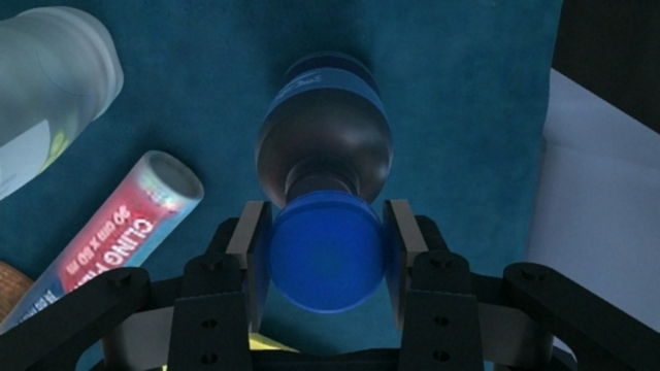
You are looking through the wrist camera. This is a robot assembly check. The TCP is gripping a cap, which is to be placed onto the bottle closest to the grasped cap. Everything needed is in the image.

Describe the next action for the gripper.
Swing the cap's tail end 17 degrees away from the viewer, pivoting on its leading end. Move the cap 1.6 mm to the left and 8.0 mm away from the viewer. Then slide it straight on.
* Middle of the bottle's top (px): x=322, y=205
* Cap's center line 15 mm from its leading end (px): x=327, y=258
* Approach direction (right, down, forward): [-0.01, -0.45, 0.90]
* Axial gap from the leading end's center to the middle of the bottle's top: 38.1 mm
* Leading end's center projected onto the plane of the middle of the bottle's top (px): x=326, y=186
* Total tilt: 17 degrees
